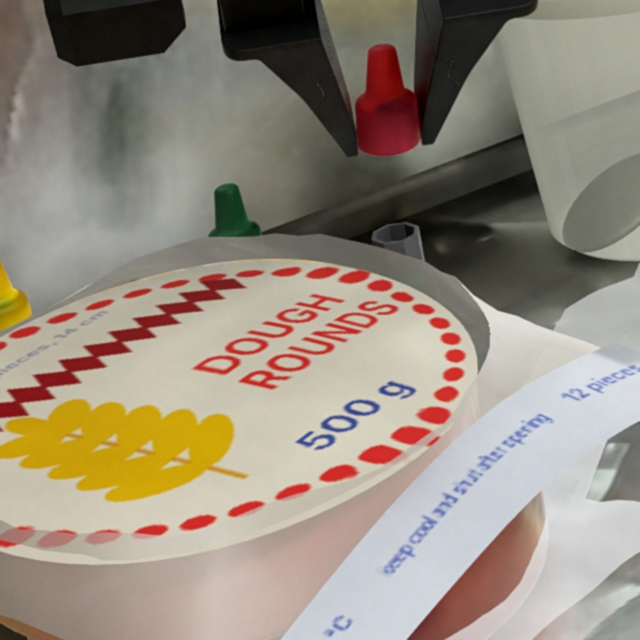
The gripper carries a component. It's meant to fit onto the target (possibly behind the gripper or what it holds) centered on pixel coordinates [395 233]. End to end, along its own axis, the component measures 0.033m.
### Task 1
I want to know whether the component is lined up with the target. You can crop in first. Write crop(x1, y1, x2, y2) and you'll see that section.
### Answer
crop(290, 0, 600, 310)
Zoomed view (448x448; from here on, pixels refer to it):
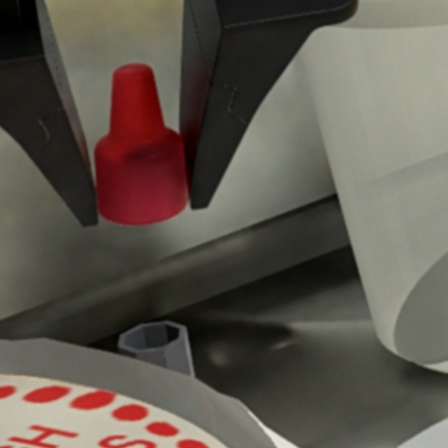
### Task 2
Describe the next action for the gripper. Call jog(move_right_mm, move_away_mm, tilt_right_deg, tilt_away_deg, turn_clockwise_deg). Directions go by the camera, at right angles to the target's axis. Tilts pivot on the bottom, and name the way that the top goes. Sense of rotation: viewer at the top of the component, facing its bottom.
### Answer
jog(-3.3, 7.1, -3, 0, 0)
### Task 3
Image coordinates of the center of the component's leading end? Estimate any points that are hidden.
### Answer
(143, 209)
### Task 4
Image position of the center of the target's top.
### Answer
(151, 336)
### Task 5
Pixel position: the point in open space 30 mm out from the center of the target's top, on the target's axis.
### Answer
(130, 219)
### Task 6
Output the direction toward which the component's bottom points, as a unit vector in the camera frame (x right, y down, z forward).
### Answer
[0.13, 0.88, 0.45]
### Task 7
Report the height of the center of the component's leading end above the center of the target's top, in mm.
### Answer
35 mm
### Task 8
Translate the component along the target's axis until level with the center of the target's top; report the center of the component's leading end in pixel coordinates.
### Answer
(168, 346)
